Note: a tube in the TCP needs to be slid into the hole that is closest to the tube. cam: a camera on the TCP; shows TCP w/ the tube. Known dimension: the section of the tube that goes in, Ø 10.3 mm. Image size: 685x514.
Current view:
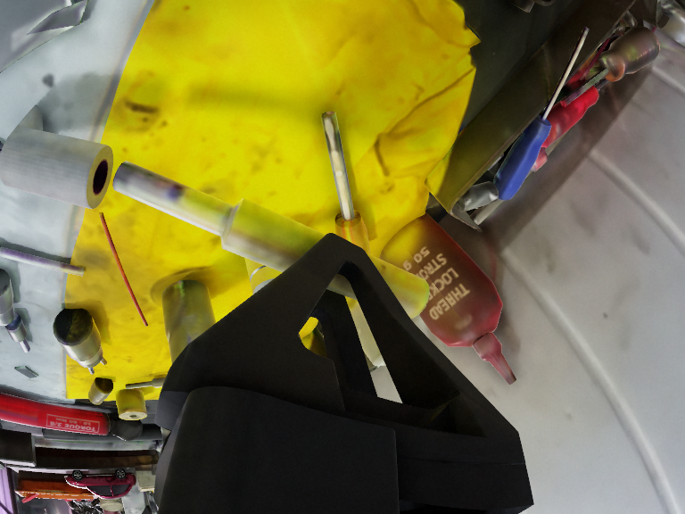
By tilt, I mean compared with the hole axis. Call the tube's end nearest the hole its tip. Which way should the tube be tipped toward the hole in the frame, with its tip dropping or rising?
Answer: dropping

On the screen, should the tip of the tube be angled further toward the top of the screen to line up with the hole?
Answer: No

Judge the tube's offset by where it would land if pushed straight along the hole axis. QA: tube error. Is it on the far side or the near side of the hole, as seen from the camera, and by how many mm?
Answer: Near side, 2 mm

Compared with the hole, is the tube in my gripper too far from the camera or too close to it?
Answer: It's too close to the camera.

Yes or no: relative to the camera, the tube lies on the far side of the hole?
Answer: No

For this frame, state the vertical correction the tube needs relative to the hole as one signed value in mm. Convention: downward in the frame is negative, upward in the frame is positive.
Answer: -2 mm

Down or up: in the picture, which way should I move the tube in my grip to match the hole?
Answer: down
